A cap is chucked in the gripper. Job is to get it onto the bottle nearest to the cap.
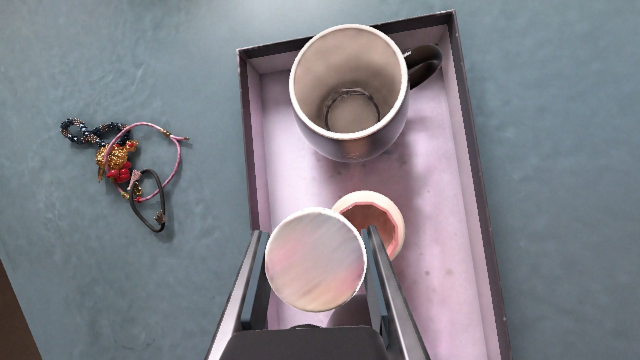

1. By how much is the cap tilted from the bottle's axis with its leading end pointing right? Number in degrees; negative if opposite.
-9

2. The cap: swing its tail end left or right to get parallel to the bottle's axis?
left

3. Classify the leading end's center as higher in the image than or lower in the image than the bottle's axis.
lower
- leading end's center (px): x=316, y=251
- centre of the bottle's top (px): x=364, y=234
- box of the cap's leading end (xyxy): [272, 207, 360, 296]
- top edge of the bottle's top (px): x=364, y=201
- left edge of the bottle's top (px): x=331, y=234
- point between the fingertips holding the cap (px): x=315, y=247
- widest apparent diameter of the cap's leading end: 90 px
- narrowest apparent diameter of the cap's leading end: 88 px
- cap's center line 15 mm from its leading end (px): x=315, y=258
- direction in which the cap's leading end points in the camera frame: [0.00, 0.05, 1.00]
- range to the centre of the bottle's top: 15.2 cm

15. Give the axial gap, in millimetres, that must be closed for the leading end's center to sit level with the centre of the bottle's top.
Unclear when looking along the axis: roughly 16 to 33 mm. A side view would help.
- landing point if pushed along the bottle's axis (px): x=322, y=244
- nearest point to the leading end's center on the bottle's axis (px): x=364, y=240
